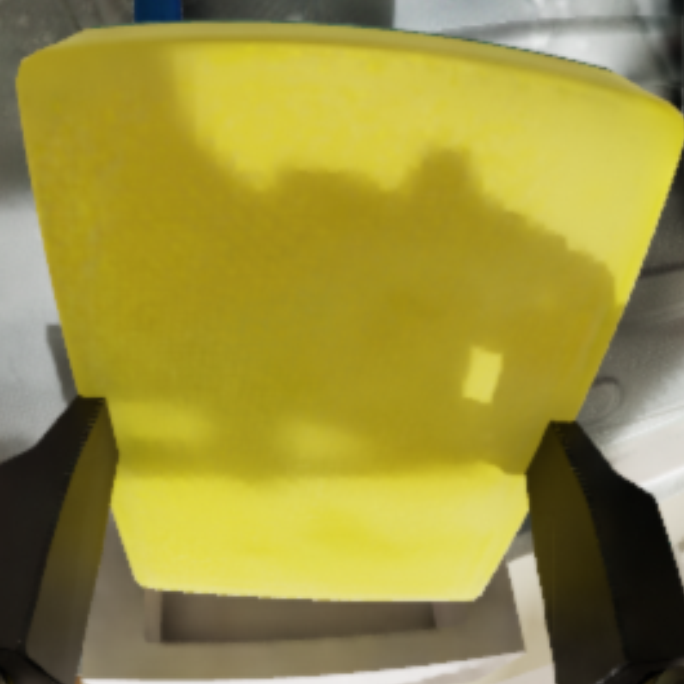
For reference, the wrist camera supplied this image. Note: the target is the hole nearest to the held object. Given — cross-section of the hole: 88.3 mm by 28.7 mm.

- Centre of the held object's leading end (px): (310, 560)
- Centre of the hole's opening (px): (306, 588)
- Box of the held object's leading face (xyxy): [139, 512, 475, 603]
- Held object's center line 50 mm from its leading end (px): (326, 415)
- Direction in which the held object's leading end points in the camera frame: [-0.04, 0.72, 0.69]
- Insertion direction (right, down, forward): [-0.06, 0.58, 0.81]
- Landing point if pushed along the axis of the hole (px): (305, 582)

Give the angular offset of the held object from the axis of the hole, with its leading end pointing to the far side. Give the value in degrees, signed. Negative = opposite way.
-10.3

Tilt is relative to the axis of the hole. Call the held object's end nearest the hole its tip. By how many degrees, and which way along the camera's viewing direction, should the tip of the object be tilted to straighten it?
10.3° away from the camera

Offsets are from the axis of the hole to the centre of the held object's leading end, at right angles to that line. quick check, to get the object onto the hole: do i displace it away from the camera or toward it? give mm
toward the camera, 1.8 mm

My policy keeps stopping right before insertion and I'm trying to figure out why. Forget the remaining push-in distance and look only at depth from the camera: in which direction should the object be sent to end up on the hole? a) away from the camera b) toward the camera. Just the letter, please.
b

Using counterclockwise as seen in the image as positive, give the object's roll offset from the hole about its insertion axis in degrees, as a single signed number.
-6.2

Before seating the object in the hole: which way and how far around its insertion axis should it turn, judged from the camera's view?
counterclockwise 6.2°

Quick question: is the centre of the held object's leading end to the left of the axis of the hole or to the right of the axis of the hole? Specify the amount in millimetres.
Left, 0.9 mm
